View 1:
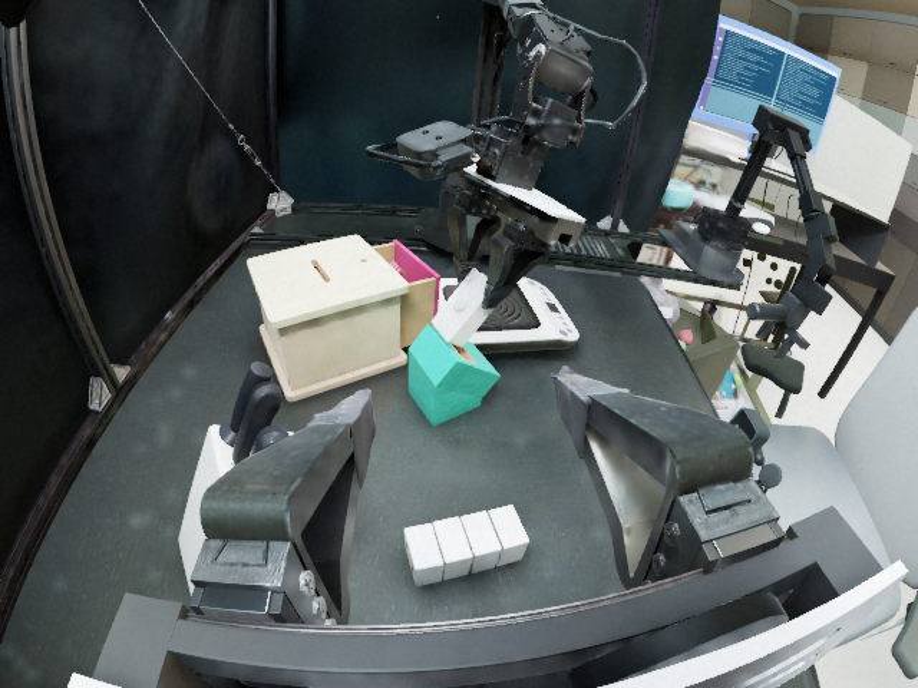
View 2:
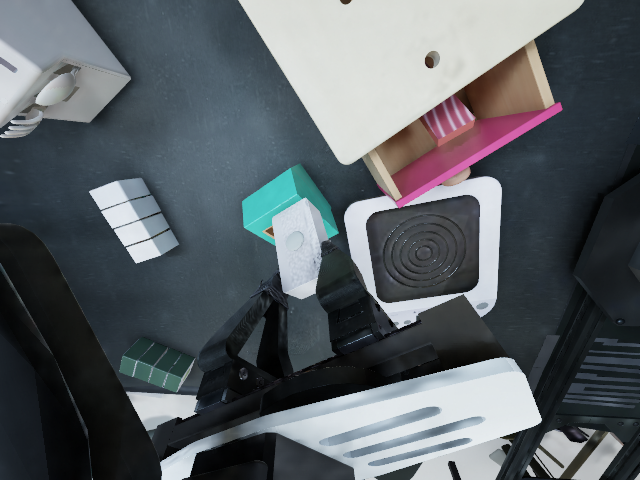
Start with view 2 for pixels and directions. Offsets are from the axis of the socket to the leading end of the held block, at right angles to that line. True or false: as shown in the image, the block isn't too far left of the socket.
True
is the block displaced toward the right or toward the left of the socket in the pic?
toward the right
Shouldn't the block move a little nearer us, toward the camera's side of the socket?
No
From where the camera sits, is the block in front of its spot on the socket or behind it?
in front
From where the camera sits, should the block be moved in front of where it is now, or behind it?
behind
